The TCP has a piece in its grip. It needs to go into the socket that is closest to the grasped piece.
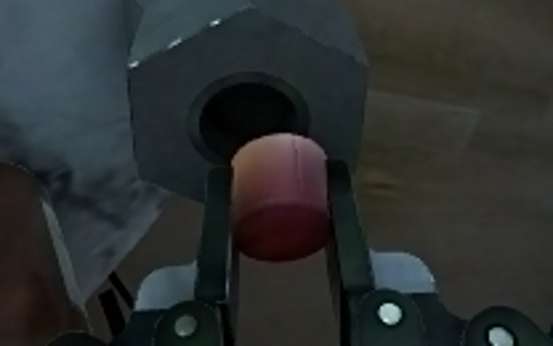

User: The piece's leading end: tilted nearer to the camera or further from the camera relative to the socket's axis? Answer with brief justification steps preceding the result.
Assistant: Leading end at [278, 166]
10 mm back along its center line: [281, 200]
If it were straight, that would be at [281, 194]
The difference has a component of 5.6 px further from the camera
At about 3.1 px/mm, that's 5.6 / 3.1 = 1.8 mm
Its tail end leans asin(1.8 / 10) = 10° that way, so its leading end points nearer to the camera
=> nearer

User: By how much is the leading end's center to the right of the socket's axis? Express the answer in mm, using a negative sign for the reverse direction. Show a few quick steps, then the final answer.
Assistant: Leading end at [278, 166], socket at [248, 124]
Gap along the axis ≈ 18.7 mm
Pushed straight in, it lands at [274, 121]
Its miss has a component of 25.7 px to the right
Scale that way ≈ 3.48 px/mm
Offset = 25.7 / 3.48 = 7.4 mm
=> 7.4

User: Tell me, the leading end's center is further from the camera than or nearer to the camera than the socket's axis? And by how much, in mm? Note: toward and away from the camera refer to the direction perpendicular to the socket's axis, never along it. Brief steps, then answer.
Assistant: Leading end at [278, 166], socket at [248, 124]
Gap along the axis ≈ 18.7 mm
Pushed straight in, it lands at [274, 121]
Its miss has a component of 1.6 px nearer to the camera
Scale that way ≈ 2.82 px/mm
Offset = 1.6 / 2.82 = 0.6 mm
=> nearer, 0.6 mm
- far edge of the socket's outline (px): [251, 163]
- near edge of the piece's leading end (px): [277, 133]
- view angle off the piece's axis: 52 degrees
